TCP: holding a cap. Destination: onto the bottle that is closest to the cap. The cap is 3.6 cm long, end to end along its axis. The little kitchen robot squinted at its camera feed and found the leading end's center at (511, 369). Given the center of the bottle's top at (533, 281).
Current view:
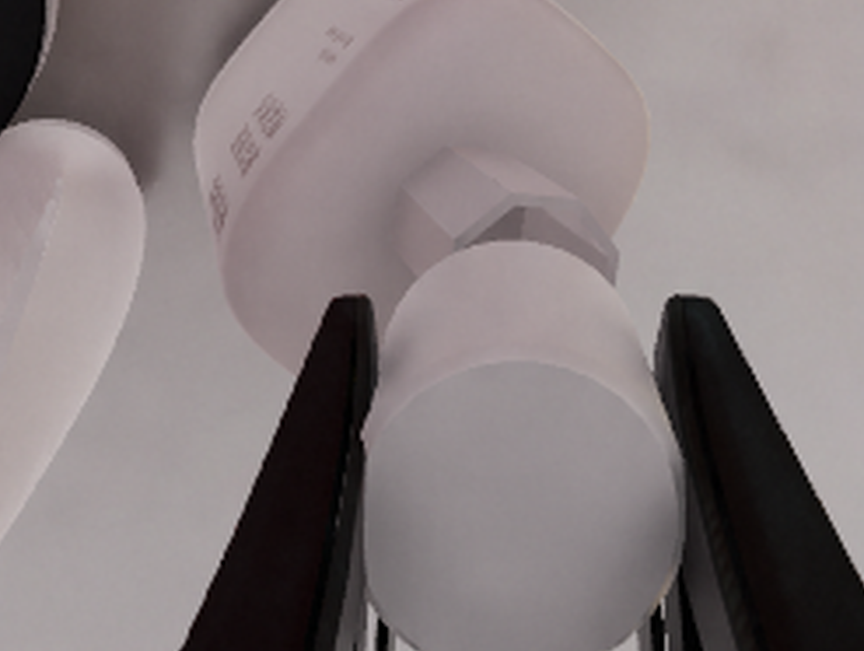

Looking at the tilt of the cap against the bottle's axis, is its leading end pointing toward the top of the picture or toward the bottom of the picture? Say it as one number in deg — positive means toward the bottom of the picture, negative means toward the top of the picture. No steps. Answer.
3
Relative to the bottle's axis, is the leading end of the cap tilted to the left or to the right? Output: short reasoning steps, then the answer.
Leading end at (511, 369)
30 mm back along its center line: (515, 486)
If it were straight, that would be at (618, 498)
The difference has a component of 99.6 px to the left
At about 12.56 px/mm, that's 99.6 / 12.56 = 7.9 mm
Its back end leans asin(7.9 / 30) = 15° that way, so its leading end points to the right
So: Right
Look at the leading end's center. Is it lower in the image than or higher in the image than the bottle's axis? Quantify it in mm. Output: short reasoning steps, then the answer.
Leading end at (511, 369), bottle at (533, 281)
Gap along the axis ≈ 13.3 mm
Pushed straight on, it lands at (478, 328)
Its miss has a component of 42.0 px toward the bottom of the picture
Scale that way ≈ 8.84 px/mm
Offset = 42.0 / 8.84 = 4.8 mm
So: Lower, 4.8 mm
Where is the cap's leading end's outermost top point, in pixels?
(511, 239)
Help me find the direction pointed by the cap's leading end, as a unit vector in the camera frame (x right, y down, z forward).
[-0.03, -0.07, 1.00]
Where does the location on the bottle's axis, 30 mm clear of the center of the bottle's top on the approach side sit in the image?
(632, 372)
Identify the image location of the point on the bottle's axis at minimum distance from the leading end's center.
(571, 316)
